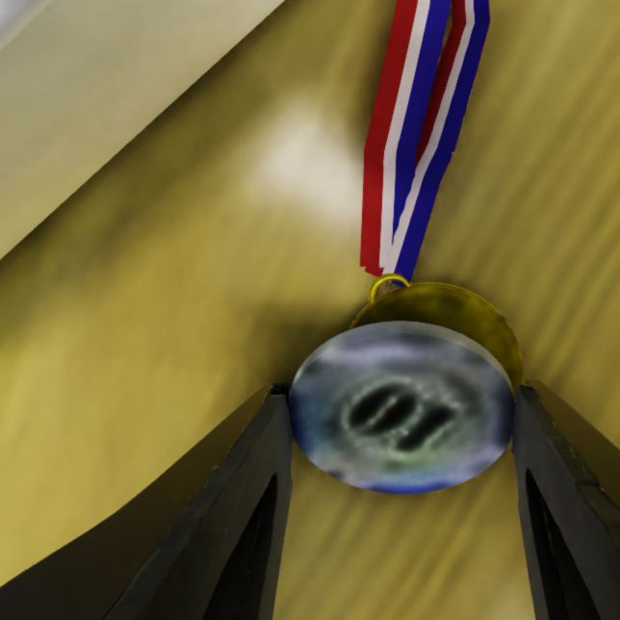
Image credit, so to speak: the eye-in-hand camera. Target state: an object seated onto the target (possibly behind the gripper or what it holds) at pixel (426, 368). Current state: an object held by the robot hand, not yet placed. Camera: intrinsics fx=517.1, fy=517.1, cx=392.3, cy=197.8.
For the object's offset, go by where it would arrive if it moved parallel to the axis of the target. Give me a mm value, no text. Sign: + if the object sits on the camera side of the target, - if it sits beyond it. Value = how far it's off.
-3.4

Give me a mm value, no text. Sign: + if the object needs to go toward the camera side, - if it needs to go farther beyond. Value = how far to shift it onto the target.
3.4

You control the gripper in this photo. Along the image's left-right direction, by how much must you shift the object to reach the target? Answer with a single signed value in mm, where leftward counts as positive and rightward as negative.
-4.6 mm

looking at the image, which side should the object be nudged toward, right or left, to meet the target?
right

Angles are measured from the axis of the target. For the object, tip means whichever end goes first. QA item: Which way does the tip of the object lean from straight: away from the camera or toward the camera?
The tip leans 21° toward the camera.

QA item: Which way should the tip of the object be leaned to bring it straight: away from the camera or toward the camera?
The tip should be leaned 21° away from the camera.
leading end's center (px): [401, 407]
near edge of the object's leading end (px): [400, 319]
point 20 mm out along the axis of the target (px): [429, 423]
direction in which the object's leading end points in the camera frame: [0.02, -0.45, 0.89]
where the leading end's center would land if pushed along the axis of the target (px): [402, 384]
